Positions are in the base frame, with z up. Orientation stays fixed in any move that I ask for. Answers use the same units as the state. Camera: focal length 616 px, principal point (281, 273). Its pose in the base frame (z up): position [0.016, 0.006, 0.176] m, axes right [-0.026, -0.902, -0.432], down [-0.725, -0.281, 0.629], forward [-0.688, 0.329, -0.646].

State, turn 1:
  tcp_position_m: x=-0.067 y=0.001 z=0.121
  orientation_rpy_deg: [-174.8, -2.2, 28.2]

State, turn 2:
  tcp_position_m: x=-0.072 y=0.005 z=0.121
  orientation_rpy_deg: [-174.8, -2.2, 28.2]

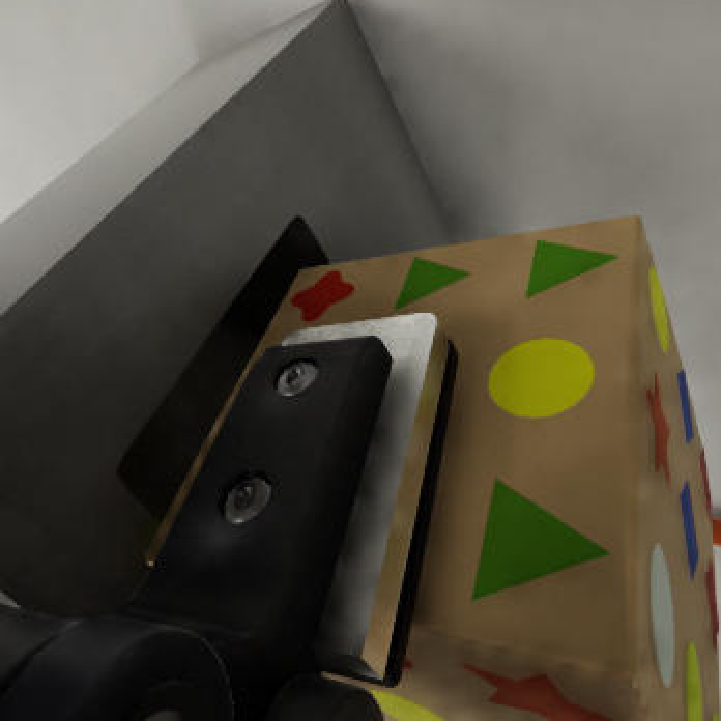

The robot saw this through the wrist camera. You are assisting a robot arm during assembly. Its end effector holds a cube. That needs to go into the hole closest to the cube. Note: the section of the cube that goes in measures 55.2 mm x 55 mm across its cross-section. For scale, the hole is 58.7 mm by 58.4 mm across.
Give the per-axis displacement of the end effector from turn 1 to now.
x=-0.005 y=0.004 z=0.000
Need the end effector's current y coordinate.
0.005 m
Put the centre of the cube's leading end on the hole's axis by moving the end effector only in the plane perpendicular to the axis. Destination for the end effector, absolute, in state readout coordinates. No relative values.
x=-0.068 y=0.007 z=0.114
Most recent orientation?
[-174.8, -2.2, 28.2]
